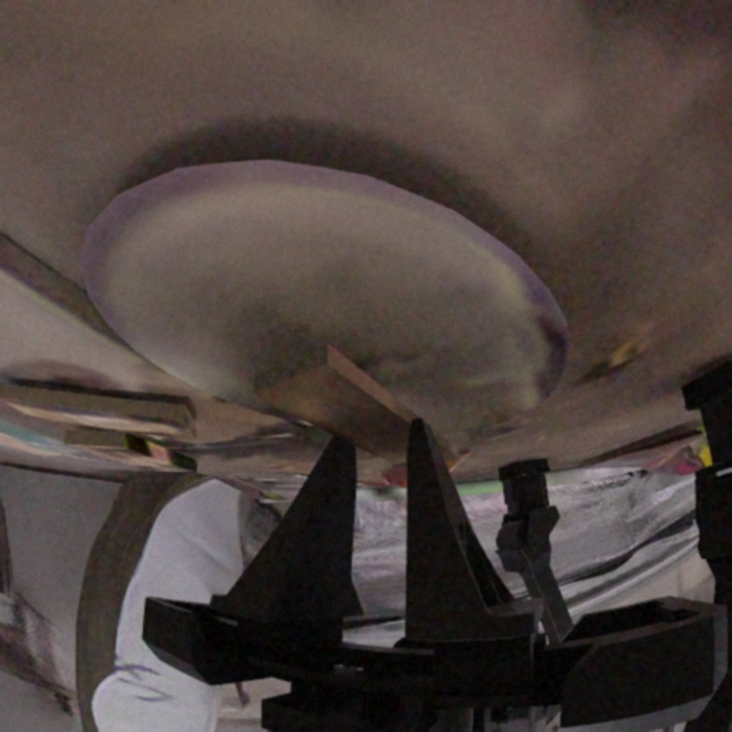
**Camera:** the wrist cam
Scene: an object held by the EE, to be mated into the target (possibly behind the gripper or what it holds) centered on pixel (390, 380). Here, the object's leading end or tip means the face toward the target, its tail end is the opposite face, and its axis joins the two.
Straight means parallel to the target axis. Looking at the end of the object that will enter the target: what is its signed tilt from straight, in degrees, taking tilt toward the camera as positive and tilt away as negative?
-3°
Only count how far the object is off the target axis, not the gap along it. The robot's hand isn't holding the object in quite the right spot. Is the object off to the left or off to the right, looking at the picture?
It's off to the left.
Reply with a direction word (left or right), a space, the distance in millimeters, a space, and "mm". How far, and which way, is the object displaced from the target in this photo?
left 5.4 mm
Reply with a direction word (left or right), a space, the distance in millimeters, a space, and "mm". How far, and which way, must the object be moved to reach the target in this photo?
right 5.4 mm
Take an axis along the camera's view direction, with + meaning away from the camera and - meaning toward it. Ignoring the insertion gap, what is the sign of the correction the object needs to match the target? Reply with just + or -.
+
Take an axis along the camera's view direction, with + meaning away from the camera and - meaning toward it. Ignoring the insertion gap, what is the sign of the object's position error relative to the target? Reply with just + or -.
-
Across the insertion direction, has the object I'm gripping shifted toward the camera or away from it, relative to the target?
It has shifted toward the camera.
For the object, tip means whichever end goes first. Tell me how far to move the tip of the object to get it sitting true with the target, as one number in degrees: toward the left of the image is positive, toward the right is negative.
2°
